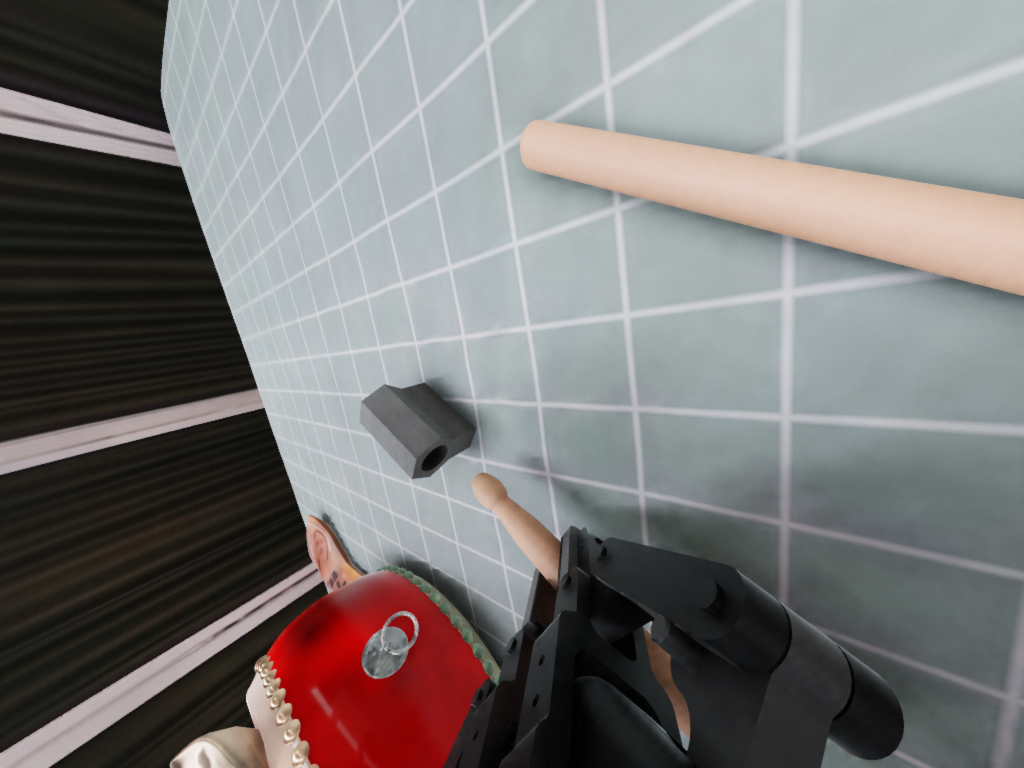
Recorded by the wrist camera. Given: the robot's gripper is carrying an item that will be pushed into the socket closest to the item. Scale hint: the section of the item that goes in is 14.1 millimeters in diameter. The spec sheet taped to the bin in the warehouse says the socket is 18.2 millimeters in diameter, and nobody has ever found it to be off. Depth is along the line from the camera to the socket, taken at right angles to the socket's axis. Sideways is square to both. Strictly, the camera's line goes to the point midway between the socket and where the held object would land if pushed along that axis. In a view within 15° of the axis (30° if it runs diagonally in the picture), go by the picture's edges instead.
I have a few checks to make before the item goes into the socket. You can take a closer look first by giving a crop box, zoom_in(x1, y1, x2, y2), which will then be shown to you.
zoom_in(400, 390, 600, 590)
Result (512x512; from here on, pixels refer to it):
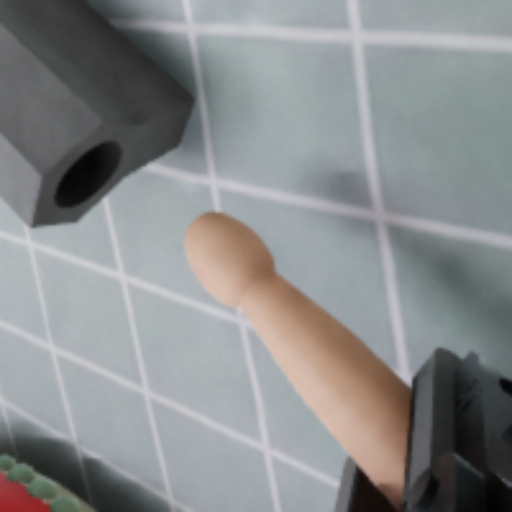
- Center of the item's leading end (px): [195, 222]
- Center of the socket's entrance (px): [89, 174]
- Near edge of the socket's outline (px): [74, 161]
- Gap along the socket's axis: 29 mm
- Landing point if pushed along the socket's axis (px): [103, 133]
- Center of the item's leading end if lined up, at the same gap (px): [177, 263]
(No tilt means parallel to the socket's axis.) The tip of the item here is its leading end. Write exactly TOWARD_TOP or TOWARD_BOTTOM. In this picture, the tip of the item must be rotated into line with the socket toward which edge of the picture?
TOWARD_BOTTOM
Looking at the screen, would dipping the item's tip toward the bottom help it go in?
Yes
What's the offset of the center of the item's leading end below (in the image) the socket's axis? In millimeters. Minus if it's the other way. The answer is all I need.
-8
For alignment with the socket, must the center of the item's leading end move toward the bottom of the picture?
Yes
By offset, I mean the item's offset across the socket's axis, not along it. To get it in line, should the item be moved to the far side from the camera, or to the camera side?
To the far side from the camera, 9 mm.
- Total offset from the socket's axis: 12 mm
